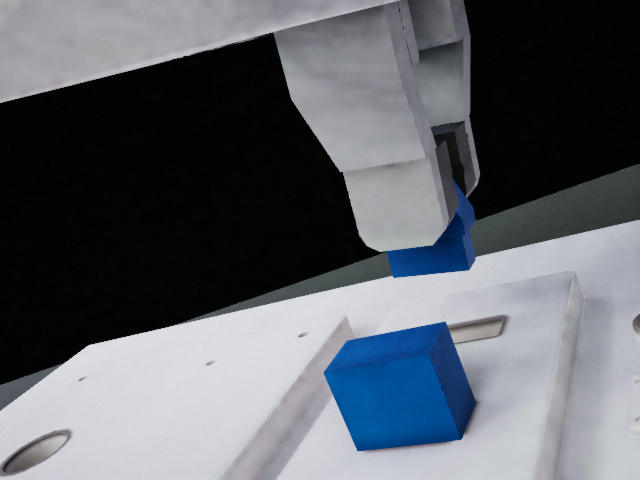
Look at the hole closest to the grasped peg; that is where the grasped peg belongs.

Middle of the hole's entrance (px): (458, 333)
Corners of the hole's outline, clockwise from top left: (423, 332), (504, 317), (497, 334), (413, 349)
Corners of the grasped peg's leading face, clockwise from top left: (401, 267), (475, 259), (470, 270), (393, 278)
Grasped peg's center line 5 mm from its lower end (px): (429, 248)
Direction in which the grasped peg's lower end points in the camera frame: [0.26, 0.93, 0.26]
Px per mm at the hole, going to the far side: 1.7
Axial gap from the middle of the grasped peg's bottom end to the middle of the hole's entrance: 16.7 mm
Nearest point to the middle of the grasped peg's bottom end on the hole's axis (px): (434, 268)
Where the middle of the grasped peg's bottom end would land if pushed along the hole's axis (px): (458, 333)

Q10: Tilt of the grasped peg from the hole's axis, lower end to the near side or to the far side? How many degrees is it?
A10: Far side, 1.6 degrees

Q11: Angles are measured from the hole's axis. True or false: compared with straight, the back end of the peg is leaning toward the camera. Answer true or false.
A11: true

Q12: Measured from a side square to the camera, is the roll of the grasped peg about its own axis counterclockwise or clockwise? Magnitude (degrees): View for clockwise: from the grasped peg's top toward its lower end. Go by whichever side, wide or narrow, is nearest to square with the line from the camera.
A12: Clockwise, 18.7 degrees

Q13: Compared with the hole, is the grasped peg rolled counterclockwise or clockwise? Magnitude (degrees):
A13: Counterclockwise, 0.4 degrees

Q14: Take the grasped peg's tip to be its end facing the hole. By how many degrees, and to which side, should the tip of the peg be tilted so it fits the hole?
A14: 6.7° to the right
